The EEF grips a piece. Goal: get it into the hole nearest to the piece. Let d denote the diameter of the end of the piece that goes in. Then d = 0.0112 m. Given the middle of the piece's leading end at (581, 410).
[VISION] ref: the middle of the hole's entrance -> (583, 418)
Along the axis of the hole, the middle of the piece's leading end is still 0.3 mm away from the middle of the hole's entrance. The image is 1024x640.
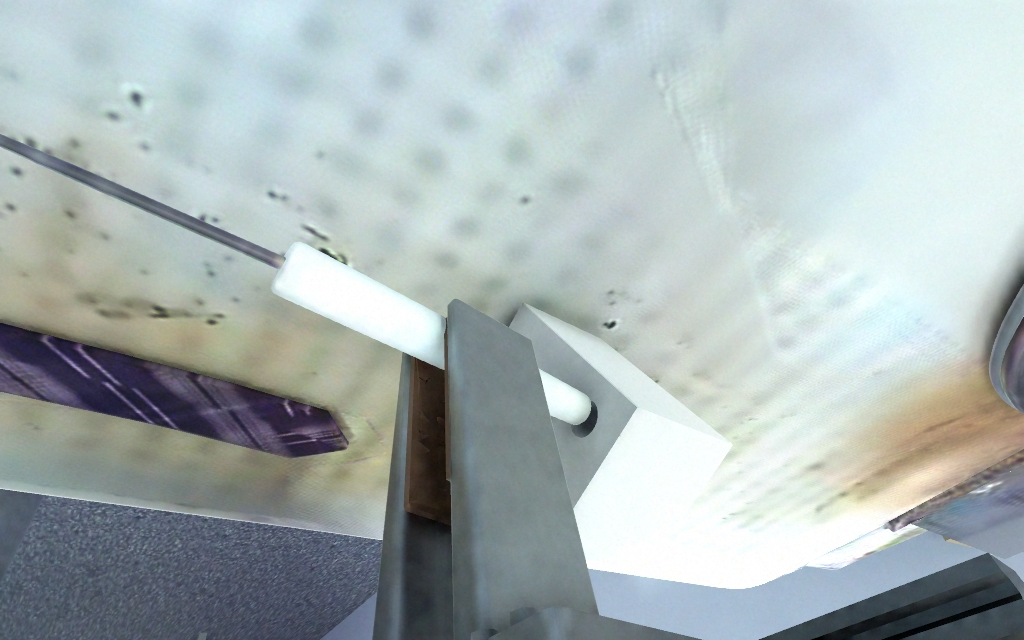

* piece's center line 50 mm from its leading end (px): (449, 347)
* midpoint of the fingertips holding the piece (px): (467, 347)
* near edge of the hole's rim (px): (596, 423)
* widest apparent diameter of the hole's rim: 39 px
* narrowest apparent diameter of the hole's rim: 26 px
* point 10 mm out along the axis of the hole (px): (559, 409)
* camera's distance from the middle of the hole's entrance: 17.1 cm
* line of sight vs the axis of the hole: 49°
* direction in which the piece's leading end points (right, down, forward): [0.76, 0.42, 0.50]
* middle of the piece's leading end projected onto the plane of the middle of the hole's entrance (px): (582, 411)
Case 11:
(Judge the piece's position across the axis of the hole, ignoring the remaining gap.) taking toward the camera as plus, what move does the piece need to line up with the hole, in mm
+1.8 mm
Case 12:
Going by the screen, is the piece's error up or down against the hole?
The error is up on the screen.
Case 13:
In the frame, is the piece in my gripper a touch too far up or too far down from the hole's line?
up
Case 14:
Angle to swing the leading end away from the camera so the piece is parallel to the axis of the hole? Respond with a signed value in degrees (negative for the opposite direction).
-1
